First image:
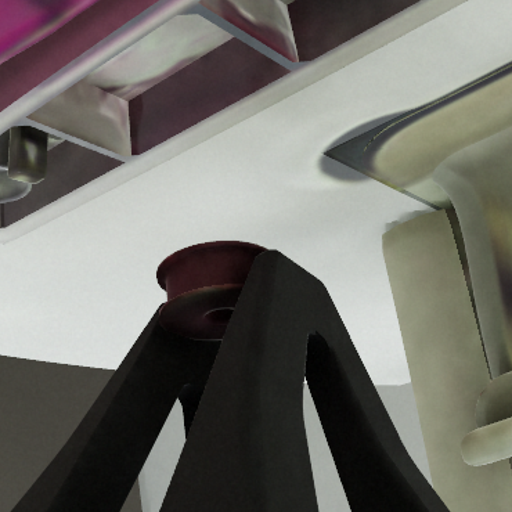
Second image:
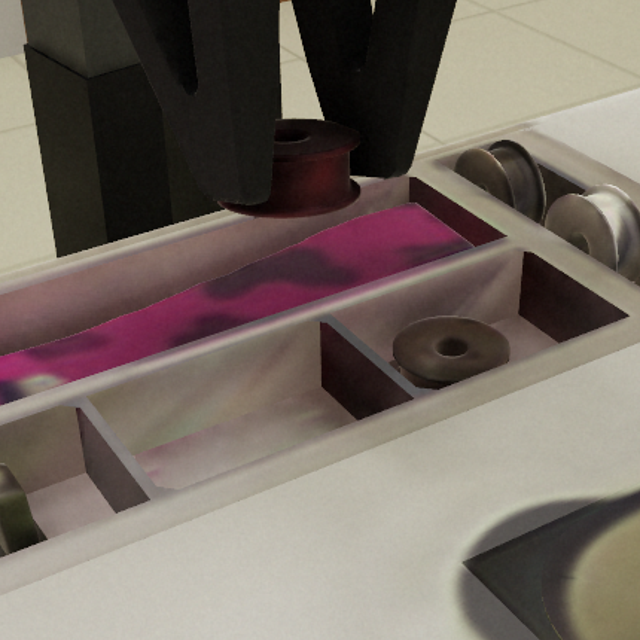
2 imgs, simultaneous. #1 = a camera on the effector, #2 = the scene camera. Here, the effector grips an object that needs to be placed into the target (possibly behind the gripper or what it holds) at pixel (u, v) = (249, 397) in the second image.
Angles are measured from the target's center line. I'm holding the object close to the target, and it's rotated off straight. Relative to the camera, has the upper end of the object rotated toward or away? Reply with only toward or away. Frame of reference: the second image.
away
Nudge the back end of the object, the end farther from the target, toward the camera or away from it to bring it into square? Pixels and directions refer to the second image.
Toward the camera
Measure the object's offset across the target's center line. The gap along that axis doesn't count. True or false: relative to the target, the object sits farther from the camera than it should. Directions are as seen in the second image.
False
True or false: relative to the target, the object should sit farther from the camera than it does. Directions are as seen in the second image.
True
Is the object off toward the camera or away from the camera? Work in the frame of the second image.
toward the camera
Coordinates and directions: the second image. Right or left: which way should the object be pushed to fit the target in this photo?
It should be pushed to the left.
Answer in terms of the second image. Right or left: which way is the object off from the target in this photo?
It's off to the right.
